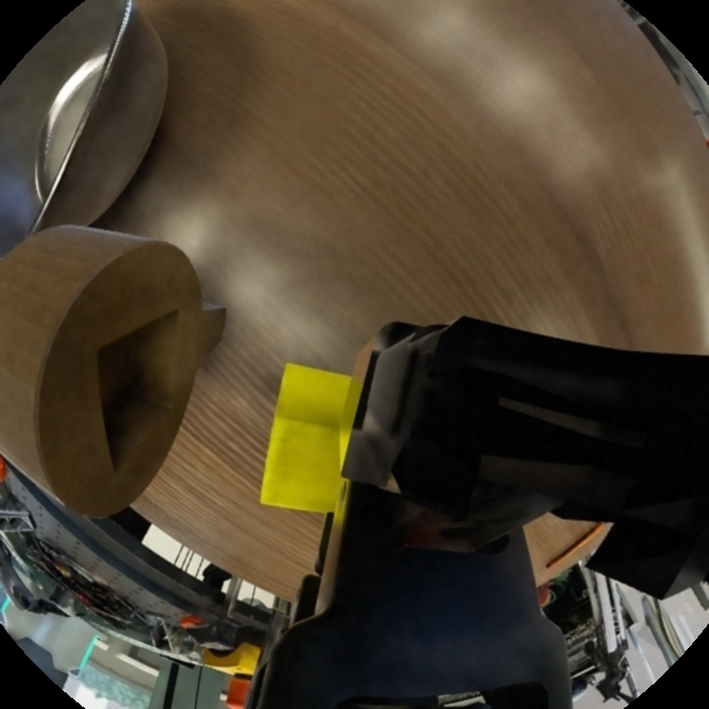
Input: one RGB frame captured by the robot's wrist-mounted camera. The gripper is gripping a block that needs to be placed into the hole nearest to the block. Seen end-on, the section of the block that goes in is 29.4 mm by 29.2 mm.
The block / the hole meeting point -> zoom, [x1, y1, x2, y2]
[10, 220, 350, 560]
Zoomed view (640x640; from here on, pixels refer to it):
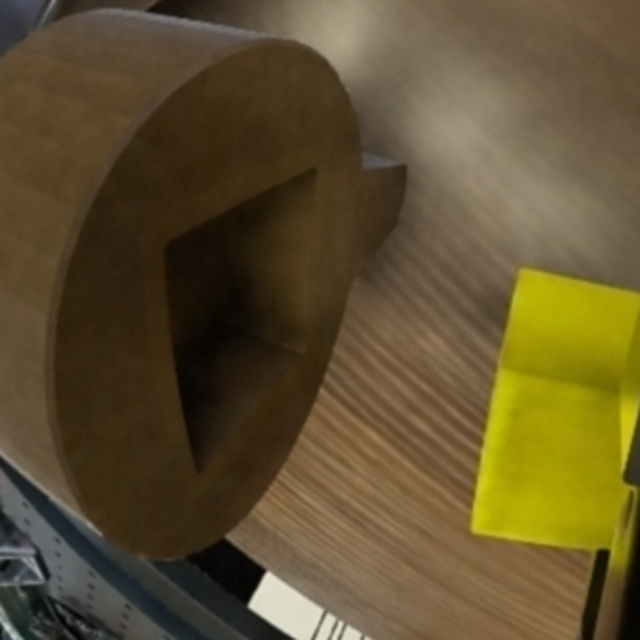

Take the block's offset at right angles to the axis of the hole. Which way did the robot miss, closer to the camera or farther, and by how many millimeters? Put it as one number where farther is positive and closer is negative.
+18.4 mm

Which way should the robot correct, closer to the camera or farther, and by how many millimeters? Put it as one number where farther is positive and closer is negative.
-18.4 mm

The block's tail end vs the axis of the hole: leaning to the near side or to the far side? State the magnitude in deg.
5 degrees to the far side

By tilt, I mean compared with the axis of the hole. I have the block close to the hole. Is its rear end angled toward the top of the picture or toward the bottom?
Top
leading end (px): (492, 395)
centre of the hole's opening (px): (250, 313)
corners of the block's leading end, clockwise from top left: (519, 264), (467, 534), (489, 409), (496, 373)
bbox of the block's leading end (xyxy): [467, 264, 519, 534]
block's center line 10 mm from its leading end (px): (559, 409)
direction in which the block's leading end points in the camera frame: [-0.95, -0.23, -0.21]
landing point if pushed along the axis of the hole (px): (305, 332)
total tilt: 7 degrees
